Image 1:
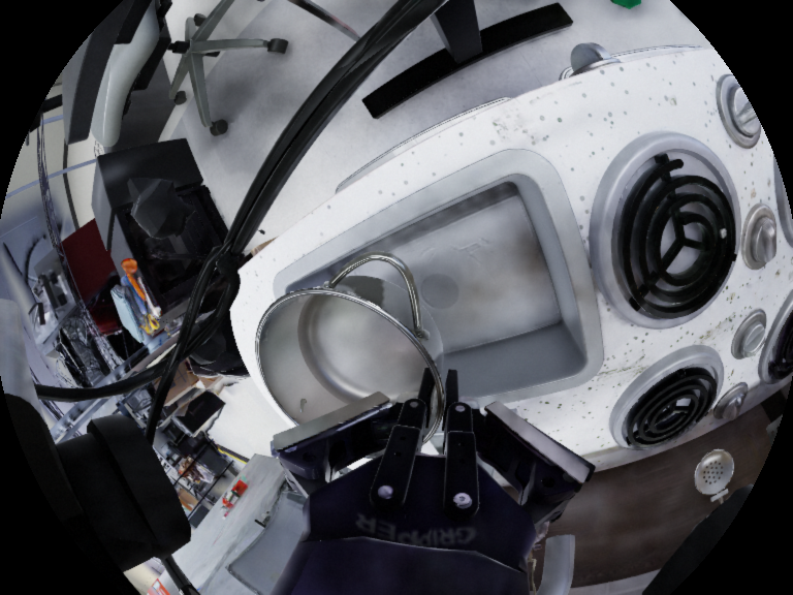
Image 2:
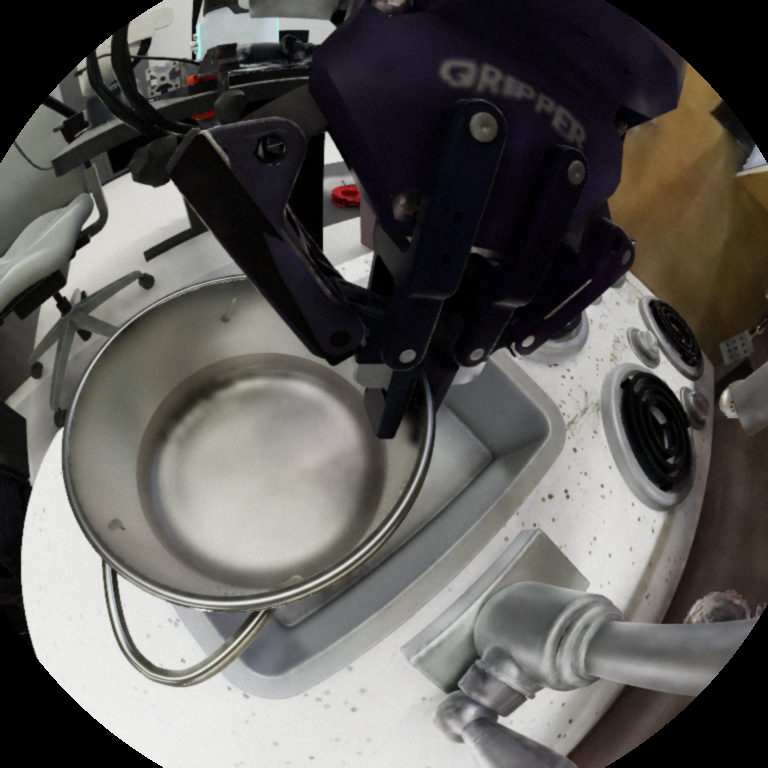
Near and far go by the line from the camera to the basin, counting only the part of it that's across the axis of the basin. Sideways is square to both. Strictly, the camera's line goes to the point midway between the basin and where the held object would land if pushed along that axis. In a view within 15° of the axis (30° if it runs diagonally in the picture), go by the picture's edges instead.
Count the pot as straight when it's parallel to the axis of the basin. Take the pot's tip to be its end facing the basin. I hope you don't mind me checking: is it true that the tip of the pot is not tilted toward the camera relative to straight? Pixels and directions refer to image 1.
Yes
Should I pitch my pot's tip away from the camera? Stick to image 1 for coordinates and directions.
No.
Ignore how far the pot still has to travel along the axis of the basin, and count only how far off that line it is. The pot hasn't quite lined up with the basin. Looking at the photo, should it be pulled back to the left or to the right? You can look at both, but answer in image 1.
It should be pulled back to the right.
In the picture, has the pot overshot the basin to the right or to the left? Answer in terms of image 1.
It has overshot to the left.
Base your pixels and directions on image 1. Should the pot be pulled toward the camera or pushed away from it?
pulled
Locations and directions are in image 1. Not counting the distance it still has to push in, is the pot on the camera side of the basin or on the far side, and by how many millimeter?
On the far side, 28 mm.
